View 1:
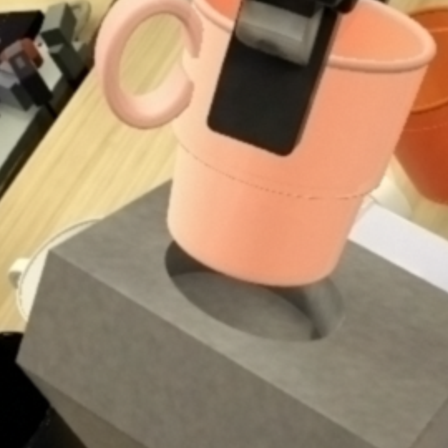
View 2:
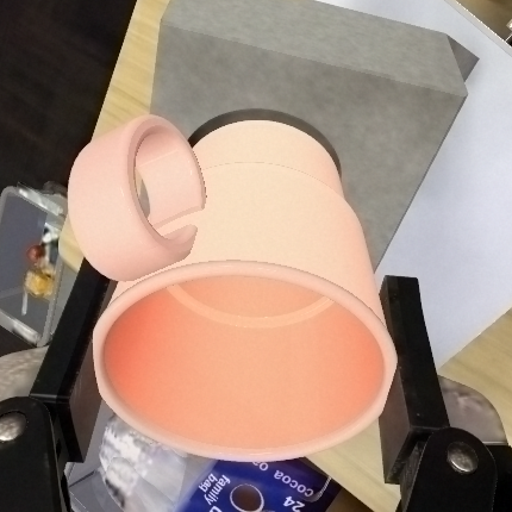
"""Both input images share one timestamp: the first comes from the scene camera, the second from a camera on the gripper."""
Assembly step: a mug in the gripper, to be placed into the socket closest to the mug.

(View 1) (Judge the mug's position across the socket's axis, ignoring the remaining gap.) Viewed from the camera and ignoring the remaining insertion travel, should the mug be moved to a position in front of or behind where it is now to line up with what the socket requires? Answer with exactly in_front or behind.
in_front

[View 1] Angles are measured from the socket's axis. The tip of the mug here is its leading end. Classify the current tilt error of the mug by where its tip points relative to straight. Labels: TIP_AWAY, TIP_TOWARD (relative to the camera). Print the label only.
TIP_TOWARD

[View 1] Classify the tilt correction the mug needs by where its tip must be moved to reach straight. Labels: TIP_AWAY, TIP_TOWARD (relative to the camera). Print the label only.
TIP_AWAY

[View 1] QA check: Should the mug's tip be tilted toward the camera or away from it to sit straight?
The tip should be tilted 2° away from the camera.

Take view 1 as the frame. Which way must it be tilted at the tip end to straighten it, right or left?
left

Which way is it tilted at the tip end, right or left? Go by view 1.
right

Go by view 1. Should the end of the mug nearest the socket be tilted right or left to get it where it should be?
left

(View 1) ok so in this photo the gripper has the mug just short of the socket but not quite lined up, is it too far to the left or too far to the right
too far to the left

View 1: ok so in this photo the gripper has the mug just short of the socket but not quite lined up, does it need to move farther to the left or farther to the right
farther to the right
